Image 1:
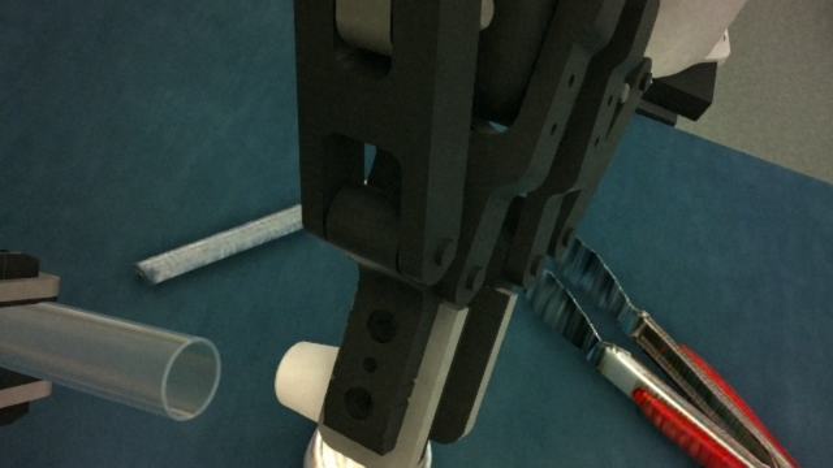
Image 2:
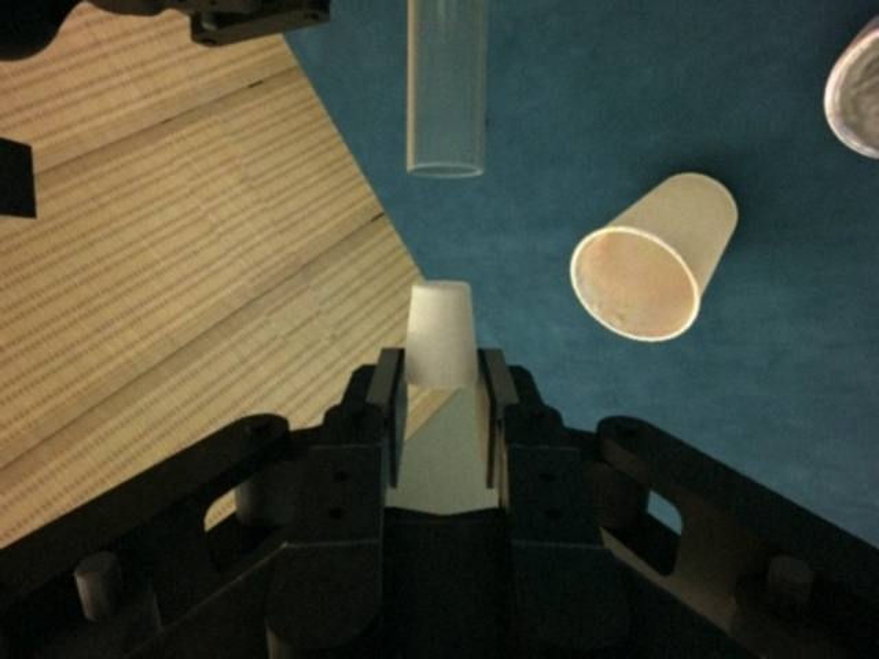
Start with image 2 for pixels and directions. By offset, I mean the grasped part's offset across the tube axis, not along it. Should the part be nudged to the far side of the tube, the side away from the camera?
Yes

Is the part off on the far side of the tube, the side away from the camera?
No

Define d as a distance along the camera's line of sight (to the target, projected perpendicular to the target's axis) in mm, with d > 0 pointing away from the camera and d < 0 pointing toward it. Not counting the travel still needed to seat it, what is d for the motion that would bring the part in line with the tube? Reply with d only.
8

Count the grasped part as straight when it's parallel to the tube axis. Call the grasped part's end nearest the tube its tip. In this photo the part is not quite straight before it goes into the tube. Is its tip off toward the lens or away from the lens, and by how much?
Toward the lens, 4.4°

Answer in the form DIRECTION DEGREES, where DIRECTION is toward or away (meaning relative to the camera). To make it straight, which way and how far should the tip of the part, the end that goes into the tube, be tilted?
away 4.4

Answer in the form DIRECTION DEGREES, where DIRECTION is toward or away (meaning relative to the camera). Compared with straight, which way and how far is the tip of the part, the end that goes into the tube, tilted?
toward 4.4
